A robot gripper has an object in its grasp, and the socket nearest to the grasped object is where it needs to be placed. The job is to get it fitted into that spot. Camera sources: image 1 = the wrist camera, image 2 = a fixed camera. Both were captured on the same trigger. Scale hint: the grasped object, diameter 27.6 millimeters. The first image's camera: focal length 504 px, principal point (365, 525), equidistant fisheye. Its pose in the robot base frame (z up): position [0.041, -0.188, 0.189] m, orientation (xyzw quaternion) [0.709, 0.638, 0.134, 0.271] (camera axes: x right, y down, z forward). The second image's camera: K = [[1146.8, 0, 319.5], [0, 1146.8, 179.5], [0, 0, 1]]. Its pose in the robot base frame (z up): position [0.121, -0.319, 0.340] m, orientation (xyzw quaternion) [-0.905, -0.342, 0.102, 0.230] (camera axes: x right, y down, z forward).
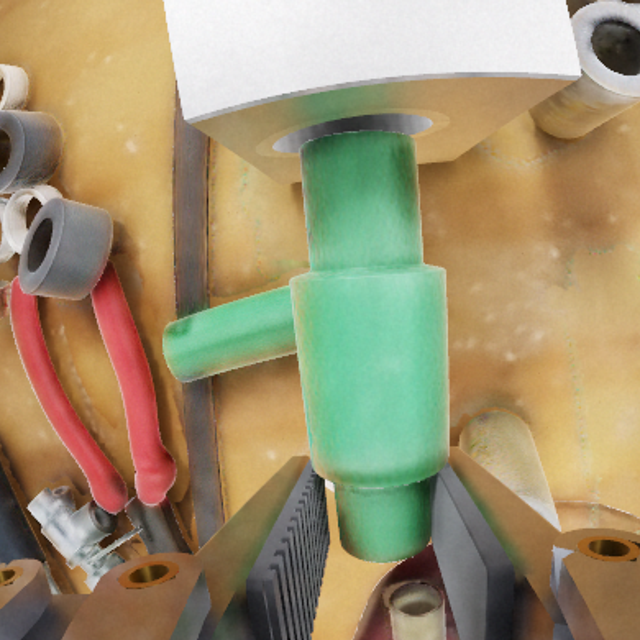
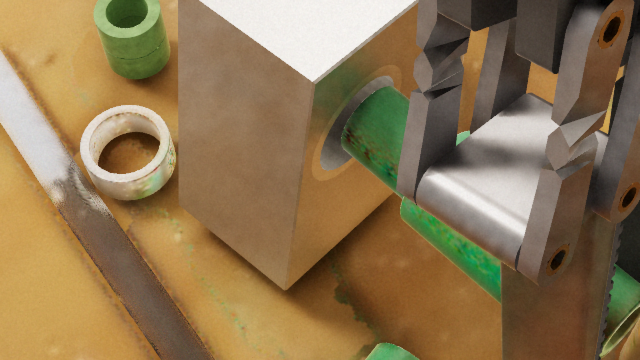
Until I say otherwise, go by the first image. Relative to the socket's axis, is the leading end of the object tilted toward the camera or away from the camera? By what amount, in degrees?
1° away
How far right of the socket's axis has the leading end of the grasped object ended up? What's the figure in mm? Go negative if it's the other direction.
0
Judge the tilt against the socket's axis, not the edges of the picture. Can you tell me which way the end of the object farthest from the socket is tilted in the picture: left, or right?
Left
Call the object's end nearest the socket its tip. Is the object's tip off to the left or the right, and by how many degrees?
The right, 5°
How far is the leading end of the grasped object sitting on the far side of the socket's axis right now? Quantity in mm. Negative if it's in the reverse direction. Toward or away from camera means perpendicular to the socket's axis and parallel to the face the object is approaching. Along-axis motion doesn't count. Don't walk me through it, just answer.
-4
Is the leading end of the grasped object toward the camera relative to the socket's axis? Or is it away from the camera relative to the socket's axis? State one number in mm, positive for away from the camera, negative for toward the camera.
-4
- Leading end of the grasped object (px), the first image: (357, 142)
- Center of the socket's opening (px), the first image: (352, 134)
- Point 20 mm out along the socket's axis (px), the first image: (370, 234)
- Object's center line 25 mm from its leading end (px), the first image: (367, 276)
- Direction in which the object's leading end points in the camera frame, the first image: [-0.07, -0.85, -0.52]
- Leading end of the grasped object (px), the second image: (368, 117)
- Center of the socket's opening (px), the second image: (357, 123)
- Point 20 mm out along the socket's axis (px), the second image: (419, 168)
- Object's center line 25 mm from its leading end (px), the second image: (441, 178)
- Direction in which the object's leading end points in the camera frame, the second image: [-0.69, -0.60, 0.40]
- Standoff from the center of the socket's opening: 3 mm
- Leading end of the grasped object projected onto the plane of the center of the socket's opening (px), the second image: (360, 112)
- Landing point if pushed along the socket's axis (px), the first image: (354, 129)
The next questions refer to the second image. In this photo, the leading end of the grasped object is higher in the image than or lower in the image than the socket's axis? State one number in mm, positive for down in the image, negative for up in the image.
-3
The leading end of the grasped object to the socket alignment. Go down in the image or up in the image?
Down
